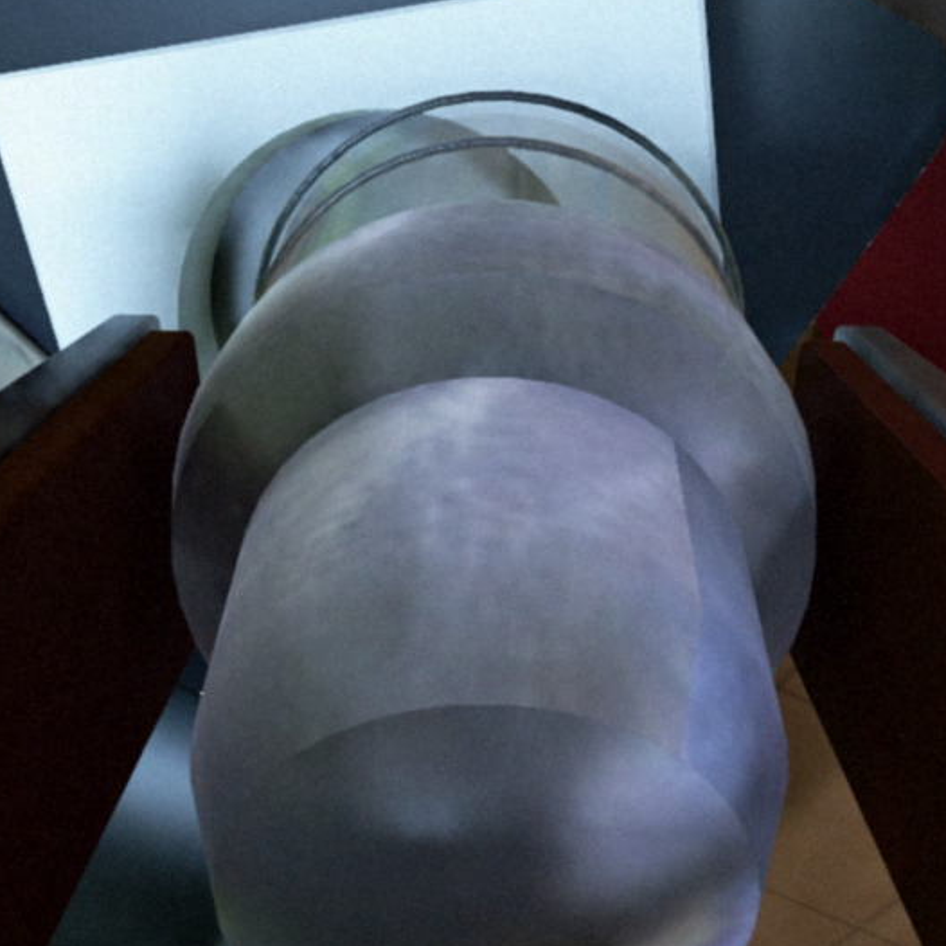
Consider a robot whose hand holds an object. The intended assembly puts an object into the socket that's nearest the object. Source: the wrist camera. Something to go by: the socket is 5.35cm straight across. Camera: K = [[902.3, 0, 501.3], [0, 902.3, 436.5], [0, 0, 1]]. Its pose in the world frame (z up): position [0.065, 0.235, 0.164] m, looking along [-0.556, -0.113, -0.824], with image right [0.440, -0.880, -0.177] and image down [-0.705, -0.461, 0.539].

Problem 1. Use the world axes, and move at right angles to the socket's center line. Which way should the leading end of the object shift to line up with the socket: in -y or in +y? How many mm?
11.7 mm +y
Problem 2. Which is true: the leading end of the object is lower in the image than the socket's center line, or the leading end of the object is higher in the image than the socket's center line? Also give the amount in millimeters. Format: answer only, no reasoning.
1.9 mm higher
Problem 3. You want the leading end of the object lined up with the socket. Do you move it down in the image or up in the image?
down
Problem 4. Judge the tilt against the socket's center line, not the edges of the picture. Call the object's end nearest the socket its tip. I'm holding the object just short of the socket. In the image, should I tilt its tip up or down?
Down
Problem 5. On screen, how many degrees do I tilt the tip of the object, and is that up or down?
8°, down
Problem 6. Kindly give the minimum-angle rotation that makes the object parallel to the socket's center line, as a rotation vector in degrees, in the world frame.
[-4, 7, 1]
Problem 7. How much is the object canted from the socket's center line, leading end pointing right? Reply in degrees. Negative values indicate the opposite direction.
-1
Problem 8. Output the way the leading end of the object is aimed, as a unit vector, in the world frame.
[-0.19, 0.10, -0.98]
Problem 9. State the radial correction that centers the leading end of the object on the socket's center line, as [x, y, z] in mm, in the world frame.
[-8.0, 11.7, 2.8]
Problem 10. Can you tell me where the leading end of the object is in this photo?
[498, 347]
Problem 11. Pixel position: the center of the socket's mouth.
[388, 332]
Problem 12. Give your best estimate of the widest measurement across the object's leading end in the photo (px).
488
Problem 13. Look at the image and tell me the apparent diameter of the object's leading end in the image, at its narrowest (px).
460
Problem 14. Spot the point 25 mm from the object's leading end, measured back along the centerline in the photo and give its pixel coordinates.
[495, 453]
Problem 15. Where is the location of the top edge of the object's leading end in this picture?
[497, 89]
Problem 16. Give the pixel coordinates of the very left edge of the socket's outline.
[178, 331]
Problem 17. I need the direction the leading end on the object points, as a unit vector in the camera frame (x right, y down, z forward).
[0.00, -0.44, 0.90]
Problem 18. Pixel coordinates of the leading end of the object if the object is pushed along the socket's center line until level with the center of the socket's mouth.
[500, 317]
